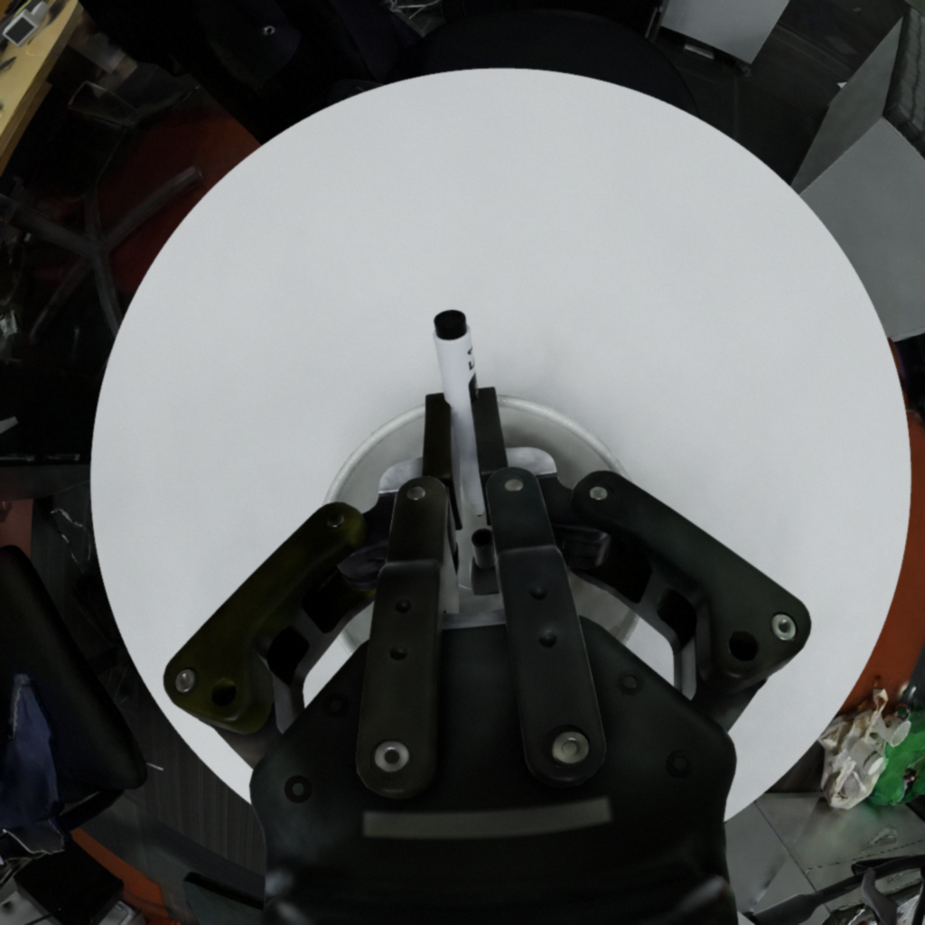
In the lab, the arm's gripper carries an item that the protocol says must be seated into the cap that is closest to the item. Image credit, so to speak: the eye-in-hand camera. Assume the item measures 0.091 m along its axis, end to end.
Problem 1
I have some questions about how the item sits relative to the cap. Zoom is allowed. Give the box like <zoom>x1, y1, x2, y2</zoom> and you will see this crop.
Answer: <zoom>420, 450, 550, 580</zoom>
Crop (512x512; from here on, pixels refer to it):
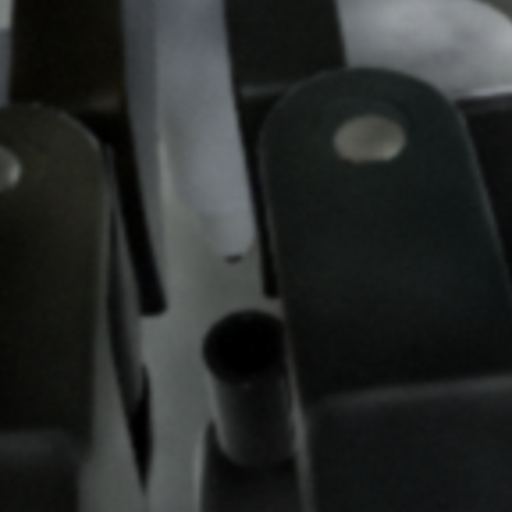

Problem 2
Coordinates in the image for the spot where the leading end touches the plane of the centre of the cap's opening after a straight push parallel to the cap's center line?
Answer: (249, 359)

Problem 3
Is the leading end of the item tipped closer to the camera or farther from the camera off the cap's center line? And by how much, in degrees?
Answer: 4° farther

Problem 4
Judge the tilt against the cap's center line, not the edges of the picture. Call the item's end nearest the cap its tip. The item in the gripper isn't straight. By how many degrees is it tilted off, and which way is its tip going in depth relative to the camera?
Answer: 4°, tip away from the camera

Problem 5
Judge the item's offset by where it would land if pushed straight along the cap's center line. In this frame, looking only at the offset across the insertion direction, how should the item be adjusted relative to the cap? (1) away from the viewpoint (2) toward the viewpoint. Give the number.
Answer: 1

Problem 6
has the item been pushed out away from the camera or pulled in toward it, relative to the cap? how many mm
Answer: pulled in toward the camera, 1.7 mm

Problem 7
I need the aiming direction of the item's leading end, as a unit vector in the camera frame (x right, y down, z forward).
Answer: [0.11, 0.64, 0.76]

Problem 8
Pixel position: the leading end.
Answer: (234, 262)

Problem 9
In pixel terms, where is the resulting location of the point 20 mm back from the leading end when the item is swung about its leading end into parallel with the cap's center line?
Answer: (214, 134)

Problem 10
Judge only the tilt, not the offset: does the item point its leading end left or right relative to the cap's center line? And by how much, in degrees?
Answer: 0°

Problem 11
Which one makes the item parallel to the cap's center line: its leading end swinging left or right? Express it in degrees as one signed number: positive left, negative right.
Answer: 0

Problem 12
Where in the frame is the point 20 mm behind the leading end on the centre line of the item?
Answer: (217, 144)

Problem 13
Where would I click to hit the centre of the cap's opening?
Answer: (247, 346)

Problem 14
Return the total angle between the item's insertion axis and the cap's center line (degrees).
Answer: 4
